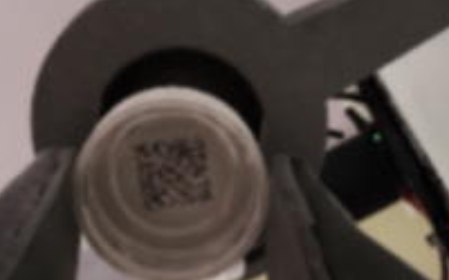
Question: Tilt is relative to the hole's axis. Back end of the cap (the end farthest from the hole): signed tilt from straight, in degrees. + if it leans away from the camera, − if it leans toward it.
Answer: -3.4°

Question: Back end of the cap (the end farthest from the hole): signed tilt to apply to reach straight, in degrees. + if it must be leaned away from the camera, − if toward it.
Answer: 3.4°
